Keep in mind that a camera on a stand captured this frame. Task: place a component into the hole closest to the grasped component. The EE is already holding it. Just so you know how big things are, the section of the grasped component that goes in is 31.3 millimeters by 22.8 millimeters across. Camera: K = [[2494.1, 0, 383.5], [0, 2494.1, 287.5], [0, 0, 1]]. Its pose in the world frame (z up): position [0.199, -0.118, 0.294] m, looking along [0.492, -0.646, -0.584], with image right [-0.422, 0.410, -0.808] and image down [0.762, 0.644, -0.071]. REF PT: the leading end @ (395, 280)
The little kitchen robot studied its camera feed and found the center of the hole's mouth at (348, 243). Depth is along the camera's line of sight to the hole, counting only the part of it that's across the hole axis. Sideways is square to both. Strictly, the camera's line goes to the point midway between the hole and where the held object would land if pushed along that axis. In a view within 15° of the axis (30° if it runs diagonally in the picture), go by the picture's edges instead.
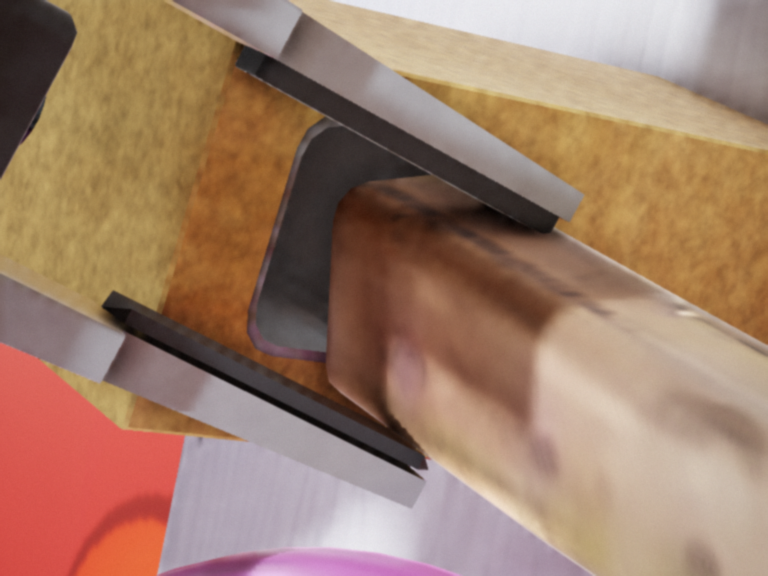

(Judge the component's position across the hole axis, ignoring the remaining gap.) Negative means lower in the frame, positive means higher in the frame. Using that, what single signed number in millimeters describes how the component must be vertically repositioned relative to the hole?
+1 mm

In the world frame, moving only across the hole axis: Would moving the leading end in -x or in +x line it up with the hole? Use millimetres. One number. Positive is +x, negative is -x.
-4

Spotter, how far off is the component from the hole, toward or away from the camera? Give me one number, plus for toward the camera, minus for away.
-10 mm

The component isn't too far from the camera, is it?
Yes, it is.

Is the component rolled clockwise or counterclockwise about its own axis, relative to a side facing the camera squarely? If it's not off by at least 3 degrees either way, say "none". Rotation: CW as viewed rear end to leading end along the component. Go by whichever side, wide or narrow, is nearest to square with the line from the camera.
counterclockwise

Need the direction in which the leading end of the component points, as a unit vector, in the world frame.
[0.37, -0.93, -0.06]

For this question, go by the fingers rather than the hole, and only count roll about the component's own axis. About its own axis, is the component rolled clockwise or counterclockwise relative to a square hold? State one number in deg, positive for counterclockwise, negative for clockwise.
30

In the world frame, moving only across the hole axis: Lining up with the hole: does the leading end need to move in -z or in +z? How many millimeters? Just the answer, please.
+z, 9 mm

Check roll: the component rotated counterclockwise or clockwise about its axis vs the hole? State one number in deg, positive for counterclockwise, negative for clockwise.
15

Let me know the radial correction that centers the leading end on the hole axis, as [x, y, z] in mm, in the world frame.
[-4.1, -1.5, 8.6]

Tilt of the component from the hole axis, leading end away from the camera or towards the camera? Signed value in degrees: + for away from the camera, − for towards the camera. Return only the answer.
3

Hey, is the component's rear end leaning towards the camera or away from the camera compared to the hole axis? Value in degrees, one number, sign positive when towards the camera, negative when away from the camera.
3
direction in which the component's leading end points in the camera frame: [-0.49, -0.31, 0.81]
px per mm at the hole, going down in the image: 7.3
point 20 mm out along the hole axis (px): (428, 292)
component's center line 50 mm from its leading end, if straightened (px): (611, 415)
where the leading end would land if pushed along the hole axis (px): (391, 277)
